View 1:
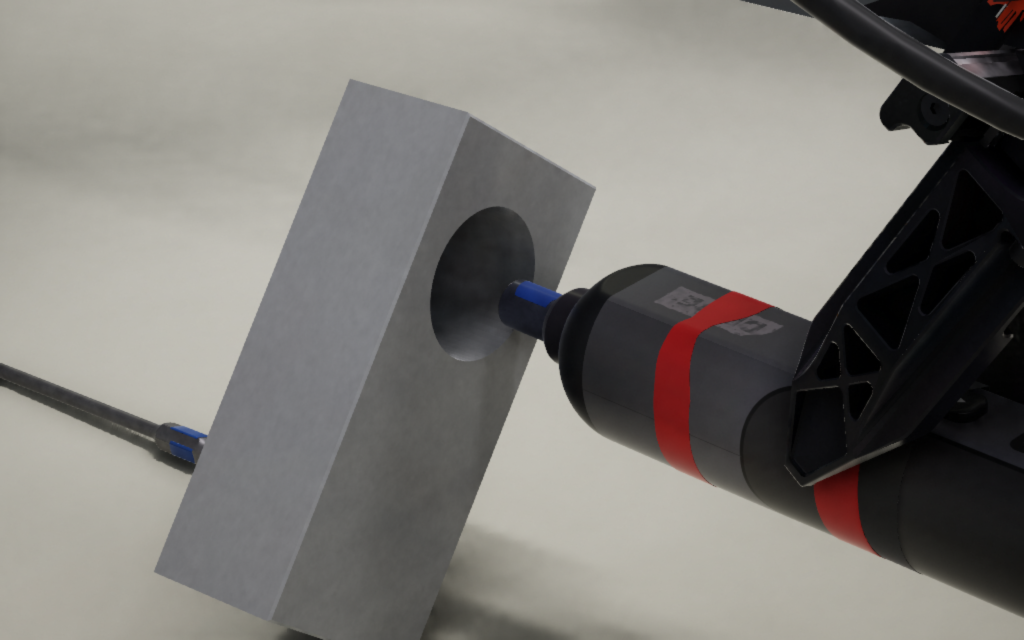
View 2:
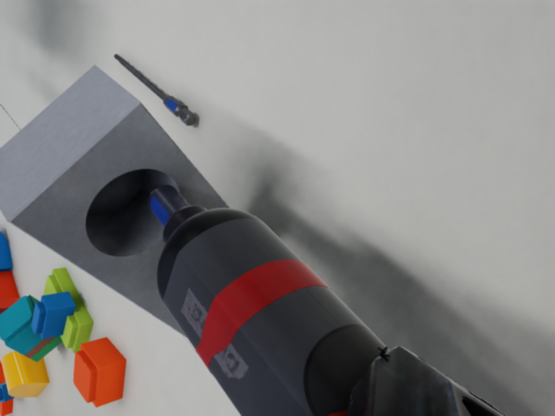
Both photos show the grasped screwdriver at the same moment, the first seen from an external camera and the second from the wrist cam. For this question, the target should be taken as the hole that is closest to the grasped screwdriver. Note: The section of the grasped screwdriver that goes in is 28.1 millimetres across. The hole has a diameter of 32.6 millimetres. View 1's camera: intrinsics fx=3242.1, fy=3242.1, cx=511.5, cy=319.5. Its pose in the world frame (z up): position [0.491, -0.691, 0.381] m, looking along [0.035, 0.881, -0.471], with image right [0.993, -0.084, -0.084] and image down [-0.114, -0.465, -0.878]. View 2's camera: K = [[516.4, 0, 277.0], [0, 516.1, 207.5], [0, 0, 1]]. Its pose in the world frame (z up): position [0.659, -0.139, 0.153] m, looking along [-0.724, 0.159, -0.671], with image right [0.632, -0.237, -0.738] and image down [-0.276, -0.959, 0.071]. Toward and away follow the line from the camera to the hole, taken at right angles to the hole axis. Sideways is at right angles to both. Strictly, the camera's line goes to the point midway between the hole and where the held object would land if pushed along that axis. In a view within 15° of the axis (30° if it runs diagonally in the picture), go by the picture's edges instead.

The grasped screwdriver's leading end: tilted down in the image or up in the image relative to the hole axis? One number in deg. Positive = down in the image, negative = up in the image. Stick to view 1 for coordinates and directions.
-3

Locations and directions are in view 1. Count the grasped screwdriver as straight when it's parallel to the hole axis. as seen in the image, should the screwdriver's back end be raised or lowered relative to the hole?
it should be raised.

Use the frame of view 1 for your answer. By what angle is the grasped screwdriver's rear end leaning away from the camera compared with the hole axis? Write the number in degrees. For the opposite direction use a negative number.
-4

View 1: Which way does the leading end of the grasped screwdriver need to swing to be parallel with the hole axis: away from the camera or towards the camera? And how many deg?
4° towards

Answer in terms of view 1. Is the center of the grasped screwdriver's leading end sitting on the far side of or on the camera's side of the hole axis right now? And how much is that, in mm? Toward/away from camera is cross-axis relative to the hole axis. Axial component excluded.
9.5 mm to the far side

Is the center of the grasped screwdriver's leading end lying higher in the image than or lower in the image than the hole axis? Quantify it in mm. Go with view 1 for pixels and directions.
1.6 mm lower

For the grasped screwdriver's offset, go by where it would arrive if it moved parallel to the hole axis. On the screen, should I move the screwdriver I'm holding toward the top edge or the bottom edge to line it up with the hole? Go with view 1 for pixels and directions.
top
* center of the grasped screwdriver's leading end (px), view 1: (515, 302)
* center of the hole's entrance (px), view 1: (483, 284)
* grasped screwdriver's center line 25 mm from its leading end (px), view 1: (601, 338)
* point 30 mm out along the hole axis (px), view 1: (596, 321)
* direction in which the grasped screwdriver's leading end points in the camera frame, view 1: [-0.70, -0.29, 0.65]
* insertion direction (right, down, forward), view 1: [-0.76, -0.25, 0.60]
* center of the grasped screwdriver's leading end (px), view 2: (161, 197)
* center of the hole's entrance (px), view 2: (136, 214)
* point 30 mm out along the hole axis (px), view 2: (182, 266)
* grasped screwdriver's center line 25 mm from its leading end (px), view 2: (200, 244)
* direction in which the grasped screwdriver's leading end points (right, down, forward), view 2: [-0.59, -0.56, 0.58]
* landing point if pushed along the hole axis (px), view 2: (159, 194)
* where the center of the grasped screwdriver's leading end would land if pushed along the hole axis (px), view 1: (507, 300)
